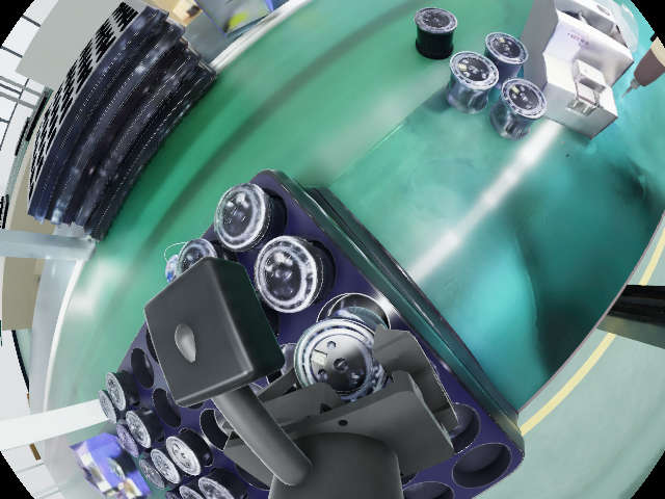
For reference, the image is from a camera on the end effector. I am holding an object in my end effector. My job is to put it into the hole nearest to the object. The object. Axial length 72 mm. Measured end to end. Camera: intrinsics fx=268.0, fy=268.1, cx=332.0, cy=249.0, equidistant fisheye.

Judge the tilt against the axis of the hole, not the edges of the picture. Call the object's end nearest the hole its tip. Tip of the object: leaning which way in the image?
Left

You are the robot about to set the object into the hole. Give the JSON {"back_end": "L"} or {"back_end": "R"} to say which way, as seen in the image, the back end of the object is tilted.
{"back_end": "R"}

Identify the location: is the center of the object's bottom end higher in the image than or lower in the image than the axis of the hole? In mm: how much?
Lower, 10 mm

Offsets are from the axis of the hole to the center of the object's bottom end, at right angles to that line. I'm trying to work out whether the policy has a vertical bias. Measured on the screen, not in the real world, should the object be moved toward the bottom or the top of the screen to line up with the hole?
Top
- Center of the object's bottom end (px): (354, 341)
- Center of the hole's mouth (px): (352, 330)
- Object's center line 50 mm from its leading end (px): (345, 356)
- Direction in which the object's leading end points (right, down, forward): [0.22, 0.09, 0.97]
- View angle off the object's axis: 16.5°

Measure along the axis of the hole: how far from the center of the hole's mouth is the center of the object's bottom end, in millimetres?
Can't tell exactly at this size: about 0 to 16 mm. A closer look would settle it.
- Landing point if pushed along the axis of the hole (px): (355, 339)
